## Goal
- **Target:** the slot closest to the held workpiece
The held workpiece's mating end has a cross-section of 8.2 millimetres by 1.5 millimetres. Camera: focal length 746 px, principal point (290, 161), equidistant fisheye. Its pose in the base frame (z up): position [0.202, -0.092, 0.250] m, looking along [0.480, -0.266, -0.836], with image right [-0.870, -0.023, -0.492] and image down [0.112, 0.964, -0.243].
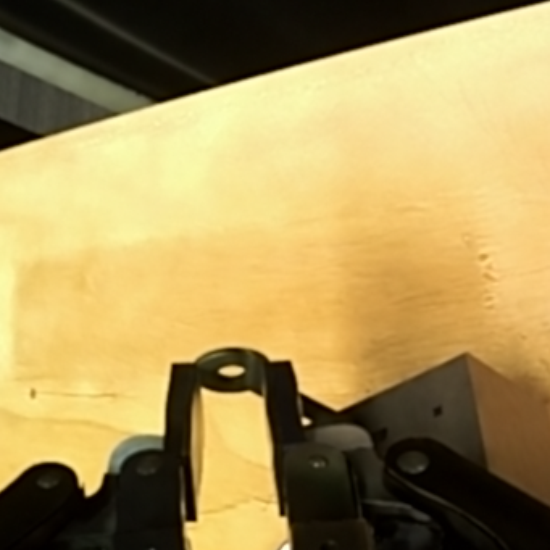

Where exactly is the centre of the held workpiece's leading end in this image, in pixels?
(345, 426)
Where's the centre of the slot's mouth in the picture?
(372, 438)
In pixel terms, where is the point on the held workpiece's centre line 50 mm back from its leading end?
(215, 363)
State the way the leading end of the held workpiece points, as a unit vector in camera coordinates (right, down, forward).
[0.66, 0.52, 0.54]
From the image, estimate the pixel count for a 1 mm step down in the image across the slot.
3.5
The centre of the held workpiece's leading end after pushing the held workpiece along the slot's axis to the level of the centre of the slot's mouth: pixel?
(357, 432)
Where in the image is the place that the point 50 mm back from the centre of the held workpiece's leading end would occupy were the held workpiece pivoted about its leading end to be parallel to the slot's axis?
(213, 363)
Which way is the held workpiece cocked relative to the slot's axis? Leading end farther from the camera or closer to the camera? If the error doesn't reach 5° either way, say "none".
none
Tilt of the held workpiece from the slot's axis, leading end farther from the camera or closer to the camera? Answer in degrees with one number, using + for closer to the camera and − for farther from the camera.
-1
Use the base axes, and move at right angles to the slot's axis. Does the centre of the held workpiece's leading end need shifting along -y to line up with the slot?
No
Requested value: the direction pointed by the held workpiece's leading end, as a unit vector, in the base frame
[-0.26, 0.34, -0.90]
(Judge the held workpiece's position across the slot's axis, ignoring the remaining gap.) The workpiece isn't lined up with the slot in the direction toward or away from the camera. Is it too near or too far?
Too far
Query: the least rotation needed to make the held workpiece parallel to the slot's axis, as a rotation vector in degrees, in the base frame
[0, 1, 0]
